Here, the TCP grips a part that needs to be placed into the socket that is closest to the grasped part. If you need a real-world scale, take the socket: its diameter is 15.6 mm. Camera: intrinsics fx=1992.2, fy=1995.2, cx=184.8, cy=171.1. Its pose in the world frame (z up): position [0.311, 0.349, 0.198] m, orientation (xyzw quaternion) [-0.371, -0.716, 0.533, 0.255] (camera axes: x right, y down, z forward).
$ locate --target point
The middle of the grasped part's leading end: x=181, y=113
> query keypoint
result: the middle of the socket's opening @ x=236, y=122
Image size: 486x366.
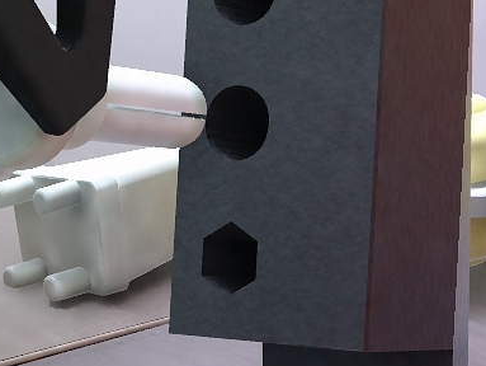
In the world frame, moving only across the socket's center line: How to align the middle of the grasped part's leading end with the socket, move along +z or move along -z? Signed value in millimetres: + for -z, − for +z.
0

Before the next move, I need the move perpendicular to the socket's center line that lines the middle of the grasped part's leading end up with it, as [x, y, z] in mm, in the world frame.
[0.1, 0.1, -0.3]

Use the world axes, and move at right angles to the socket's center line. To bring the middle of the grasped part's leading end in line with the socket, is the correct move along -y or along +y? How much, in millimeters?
0 mm

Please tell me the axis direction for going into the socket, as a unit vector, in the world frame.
[-0.95, 0.00, -0.32]

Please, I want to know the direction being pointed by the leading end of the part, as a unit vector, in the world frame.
[-0.95, 0.00, -0.31]

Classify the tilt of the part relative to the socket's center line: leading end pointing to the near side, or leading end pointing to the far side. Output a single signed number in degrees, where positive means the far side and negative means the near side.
-0.3

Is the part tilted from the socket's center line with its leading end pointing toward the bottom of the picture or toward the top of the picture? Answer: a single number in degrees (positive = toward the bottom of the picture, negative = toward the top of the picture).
-0.7

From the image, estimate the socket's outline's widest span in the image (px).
75 px

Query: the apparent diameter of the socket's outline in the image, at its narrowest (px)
63 px

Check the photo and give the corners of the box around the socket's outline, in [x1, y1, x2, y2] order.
[205, 85, 268, 160]

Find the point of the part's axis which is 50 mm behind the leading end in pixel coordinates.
x=18, y=93

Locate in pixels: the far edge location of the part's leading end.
x=154, y=109

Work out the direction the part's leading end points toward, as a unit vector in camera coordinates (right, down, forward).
[0.58, 0.05, 0.81]

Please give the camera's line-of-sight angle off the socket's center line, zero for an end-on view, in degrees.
33.8 degrees

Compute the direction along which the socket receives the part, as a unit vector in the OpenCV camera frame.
[0.57, 0.06, 0.82]

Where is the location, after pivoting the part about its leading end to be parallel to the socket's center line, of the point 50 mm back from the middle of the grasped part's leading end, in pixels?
x=19, y=90

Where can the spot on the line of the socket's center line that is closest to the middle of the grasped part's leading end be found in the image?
x=182, y=115

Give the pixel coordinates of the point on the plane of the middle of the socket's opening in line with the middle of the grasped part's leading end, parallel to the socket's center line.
x=236, y=121

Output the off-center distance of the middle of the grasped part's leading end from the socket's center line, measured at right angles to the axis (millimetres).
0 mm

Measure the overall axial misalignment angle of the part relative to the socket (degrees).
0.7 degrees
